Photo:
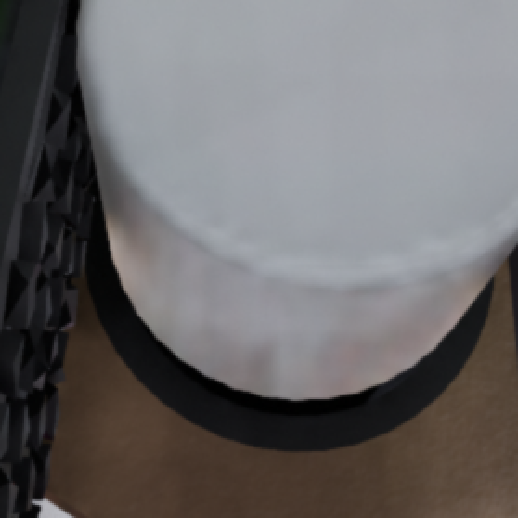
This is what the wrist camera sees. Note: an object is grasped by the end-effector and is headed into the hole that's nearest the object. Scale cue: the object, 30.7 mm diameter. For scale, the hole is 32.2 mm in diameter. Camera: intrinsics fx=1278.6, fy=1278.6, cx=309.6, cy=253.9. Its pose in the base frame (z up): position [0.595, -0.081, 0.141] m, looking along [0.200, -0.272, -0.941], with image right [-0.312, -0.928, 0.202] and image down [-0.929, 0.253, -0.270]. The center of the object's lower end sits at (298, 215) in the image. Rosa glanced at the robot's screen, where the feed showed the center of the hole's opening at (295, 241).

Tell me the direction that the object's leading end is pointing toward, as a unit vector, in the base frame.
[-0.04, -0.11, -0.99]

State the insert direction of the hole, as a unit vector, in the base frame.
[0.00, 0.00, -1.00]

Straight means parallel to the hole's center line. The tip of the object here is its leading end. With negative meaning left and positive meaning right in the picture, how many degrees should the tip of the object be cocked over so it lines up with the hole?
-6.9°

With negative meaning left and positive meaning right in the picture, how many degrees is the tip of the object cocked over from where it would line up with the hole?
6.9°

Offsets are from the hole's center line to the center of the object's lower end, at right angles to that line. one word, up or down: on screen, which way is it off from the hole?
down

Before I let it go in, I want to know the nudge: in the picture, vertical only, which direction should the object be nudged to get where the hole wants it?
Up

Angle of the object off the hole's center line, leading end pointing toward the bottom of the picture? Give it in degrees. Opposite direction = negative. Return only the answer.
+0.4

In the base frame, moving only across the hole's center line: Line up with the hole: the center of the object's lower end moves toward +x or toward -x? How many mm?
+x, 1.1 mm

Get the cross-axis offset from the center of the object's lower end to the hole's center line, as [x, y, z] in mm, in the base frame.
[1.1, -2.9, 0.0]

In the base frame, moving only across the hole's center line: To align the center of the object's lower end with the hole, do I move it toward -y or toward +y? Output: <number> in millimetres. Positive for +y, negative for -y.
-2.9
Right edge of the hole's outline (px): (463, 251)
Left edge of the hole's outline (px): (118, 230)
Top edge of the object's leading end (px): (299, 42)
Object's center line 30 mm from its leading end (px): (336, 56)
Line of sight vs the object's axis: 18.6 deg
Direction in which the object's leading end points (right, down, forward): [-0.08, 0.28, 0.96]
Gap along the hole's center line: 13.7 mm
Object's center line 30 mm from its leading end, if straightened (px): (396, 63)
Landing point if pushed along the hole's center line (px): (269, 260)
